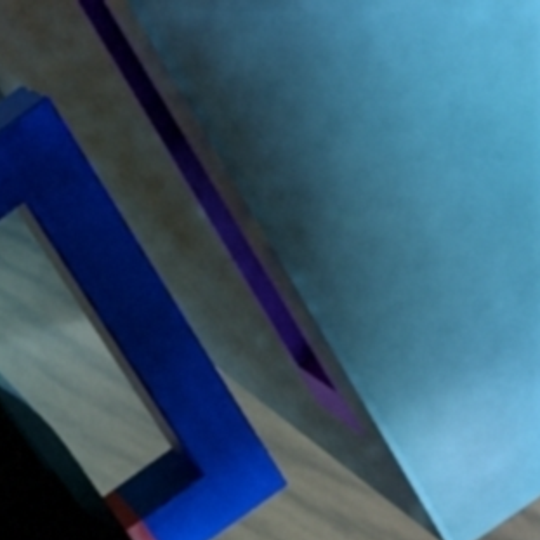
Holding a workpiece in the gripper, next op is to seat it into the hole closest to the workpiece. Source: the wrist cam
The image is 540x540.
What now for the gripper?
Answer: Shift the workpiece 4.7 mm up in the image and 3.3 mm farther from the camera. Then guide it straight in.
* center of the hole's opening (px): (206, 194)
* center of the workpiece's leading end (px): (161, 292)
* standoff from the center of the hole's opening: 8.6 mm
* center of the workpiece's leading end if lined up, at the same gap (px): (124, 252)
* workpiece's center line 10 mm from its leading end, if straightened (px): (64, 361)
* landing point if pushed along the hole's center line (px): (245, 233)
